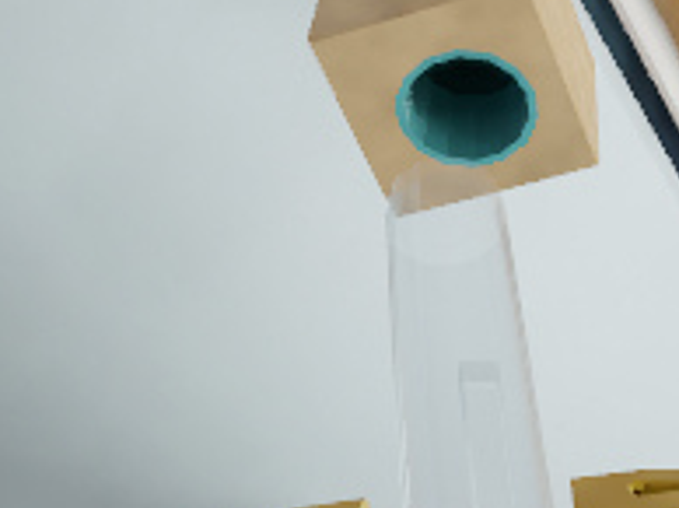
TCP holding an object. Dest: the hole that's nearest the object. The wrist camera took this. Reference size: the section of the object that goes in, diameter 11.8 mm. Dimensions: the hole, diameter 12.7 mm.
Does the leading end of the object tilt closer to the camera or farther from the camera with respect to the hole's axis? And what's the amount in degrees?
1° closer
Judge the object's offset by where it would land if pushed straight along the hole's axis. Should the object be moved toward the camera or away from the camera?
toward the camera
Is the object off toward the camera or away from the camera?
away from the camera
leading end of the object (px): (443, 200)
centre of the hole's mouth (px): (466, 110)
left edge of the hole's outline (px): (403, 104)
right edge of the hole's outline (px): (529, 115)
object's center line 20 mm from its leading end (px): (460, 347)
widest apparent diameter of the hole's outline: 124 px
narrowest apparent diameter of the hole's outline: 101 px
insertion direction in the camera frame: [0.05, -0.47, 0.88]
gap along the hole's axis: 9.7 mm
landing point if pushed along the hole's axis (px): (449, 141)
